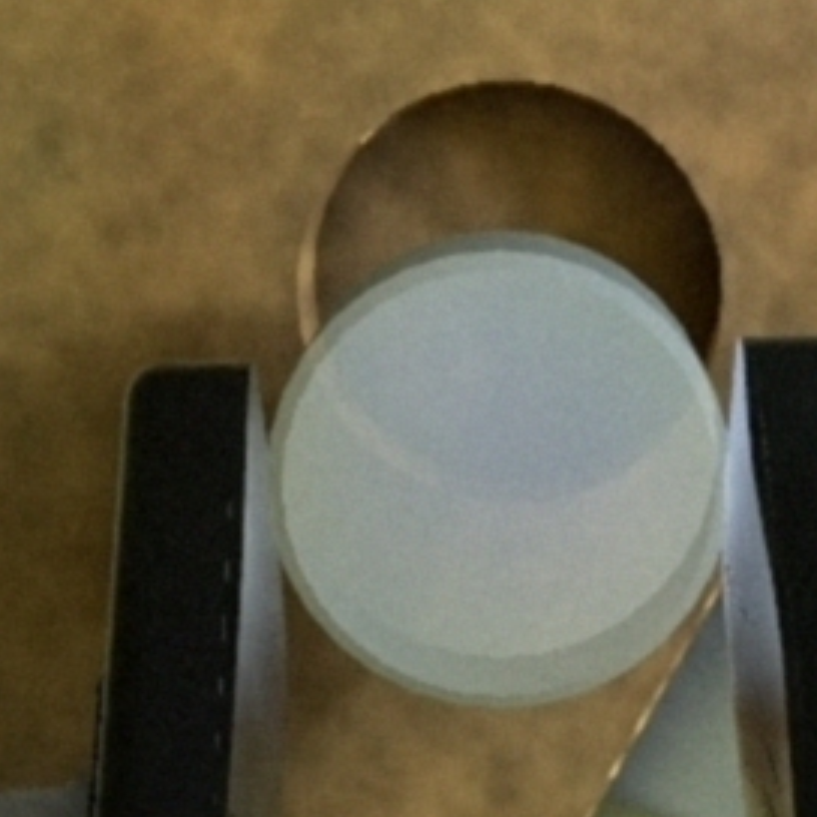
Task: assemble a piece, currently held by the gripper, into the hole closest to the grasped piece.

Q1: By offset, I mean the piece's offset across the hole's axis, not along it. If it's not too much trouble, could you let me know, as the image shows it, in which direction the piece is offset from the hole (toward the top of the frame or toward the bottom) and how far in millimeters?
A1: Toward the bottom of the frame, 8 mm
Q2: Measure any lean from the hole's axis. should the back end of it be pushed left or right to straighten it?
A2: left
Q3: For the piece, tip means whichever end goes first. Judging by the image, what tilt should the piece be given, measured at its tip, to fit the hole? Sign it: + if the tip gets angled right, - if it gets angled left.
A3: 4°
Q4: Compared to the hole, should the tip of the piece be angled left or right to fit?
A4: Right.
